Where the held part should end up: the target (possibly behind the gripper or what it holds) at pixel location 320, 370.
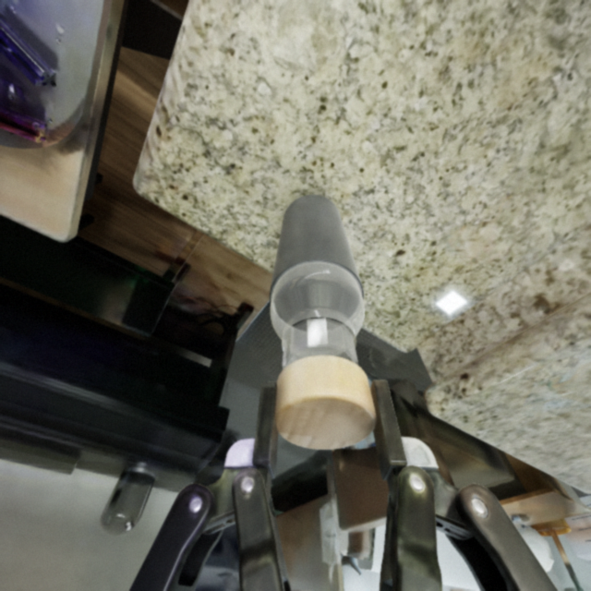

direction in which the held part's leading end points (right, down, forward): [0.02, -0.58, 0.81]
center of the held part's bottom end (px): (321, 385)
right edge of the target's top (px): (358, 368)
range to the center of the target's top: 15.7 cm
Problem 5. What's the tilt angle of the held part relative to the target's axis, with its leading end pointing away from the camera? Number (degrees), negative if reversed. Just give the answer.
0.7
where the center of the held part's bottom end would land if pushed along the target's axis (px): (321, 372)
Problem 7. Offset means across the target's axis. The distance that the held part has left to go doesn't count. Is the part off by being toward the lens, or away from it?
Away from the lens, 2.6 mm.
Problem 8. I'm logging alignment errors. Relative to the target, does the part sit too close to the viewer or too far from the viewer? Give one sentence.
It sits too far from the viewer.
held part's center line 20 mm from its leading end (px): (324, 420)
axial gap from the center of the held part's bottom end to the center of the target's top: 8.1 mm
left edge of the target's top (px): (282, 371)
